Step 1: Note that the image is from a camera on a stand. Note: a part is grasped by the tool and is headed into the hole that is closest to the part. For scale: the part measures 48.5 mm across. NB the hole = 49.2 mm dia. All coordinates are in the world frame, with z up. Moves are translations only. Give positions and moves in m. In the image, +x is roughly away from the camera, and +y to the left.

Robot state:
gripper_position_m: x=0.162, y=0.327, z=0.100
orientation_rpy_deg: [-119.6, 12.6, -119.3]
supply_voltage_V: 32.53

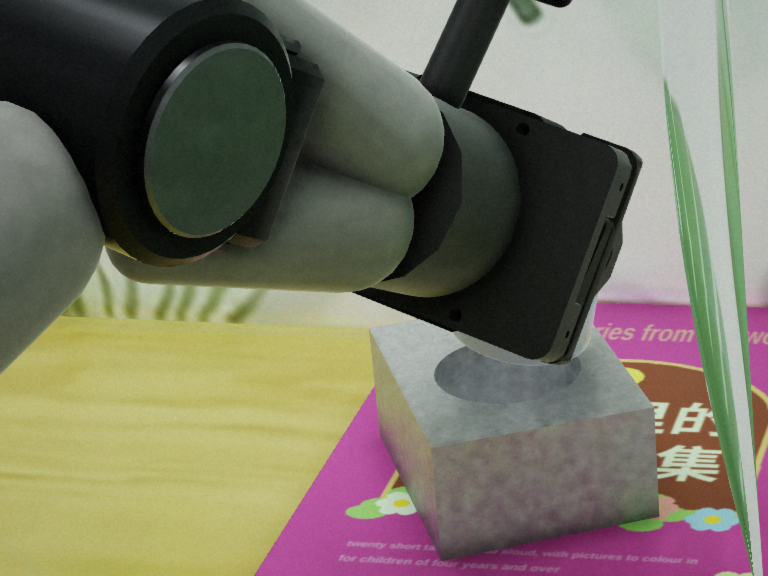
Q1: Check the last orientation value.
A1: [-119.6, 12.6, -119.3]
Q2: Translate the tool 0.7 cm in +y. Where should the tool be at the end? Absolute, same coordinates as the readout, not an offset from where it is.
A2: x=0.162, y=0.334, z=0.100
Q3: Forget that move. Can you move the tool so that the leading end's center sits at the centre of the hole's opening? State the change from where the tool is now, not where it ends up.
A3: x=-0.006, y=0.004, z=-0.012
